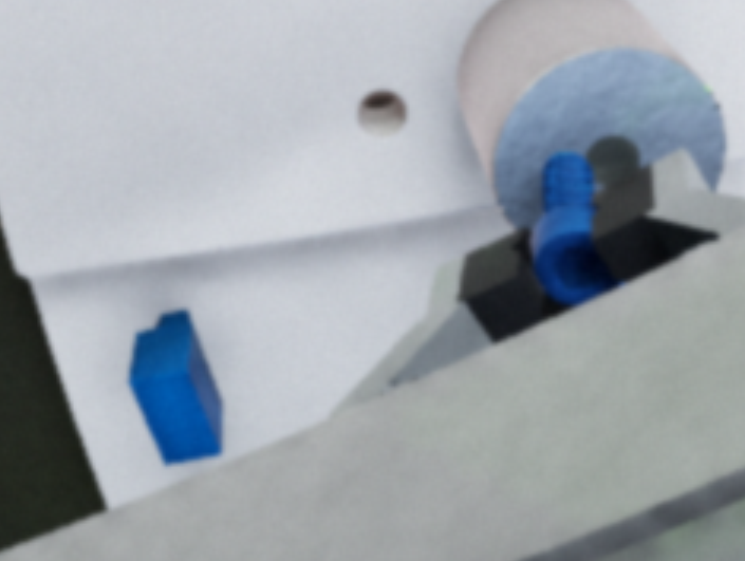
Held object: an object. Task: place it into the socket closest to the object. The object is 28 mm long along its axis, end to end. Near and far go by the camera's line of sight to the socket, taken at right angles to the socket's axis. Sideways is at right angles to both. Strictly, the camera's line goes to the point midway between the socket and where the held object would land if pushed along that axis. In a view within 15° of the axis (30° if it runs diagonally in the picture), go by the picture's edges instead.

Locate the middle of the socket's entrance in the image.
(612, 161)

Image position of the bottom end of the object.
(567, 173)

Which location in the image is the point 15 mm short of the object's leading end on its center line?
(573, 222)

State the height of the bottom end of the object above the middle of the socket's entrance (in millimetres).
1

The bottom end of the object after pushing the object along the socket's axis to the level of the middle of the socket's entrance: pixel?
(565, 170)

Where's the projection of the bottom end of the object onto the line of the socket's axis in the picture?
(614, 164)

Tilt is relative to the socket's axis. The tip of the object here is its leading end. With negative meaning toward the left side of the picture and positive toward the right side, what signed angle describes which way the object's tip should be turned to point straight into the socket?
-10°

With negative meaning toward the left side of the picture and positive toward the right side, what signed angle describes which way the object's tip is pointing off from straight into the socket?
+10°
